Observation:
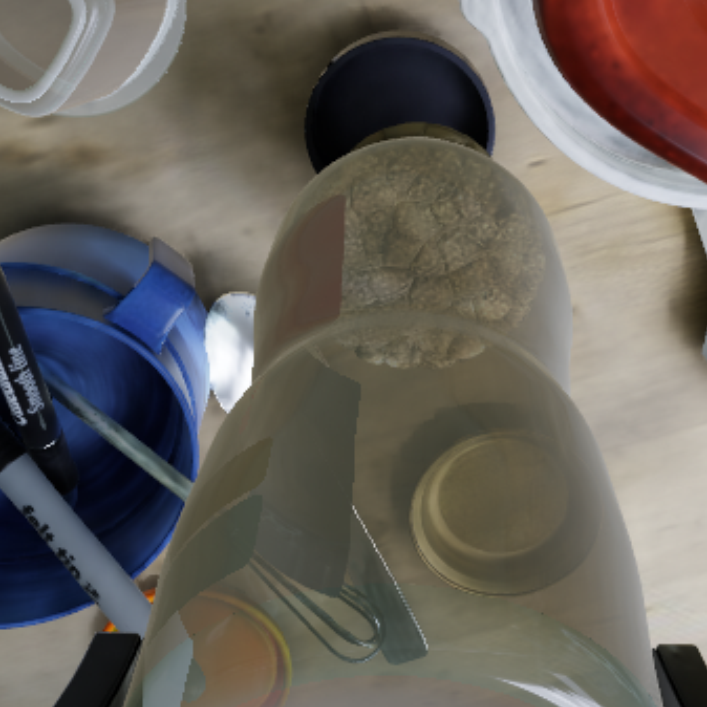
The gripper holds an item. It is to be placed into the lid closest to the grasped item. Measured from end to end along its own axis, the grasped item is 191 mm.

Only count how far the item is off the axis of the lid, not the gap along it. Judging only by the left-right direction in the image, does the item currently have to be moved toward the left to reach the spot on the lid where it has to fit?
Yes
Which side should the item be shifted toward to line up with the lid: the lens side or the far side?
the lens side
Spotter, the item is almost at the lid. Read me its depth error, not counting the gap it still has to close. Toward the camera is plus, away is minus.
-18.8 mm
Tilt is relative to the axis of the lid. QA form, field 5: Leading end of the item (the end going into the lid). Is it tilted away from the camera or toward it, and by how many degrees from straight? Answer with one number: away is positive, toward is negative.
-8.5°
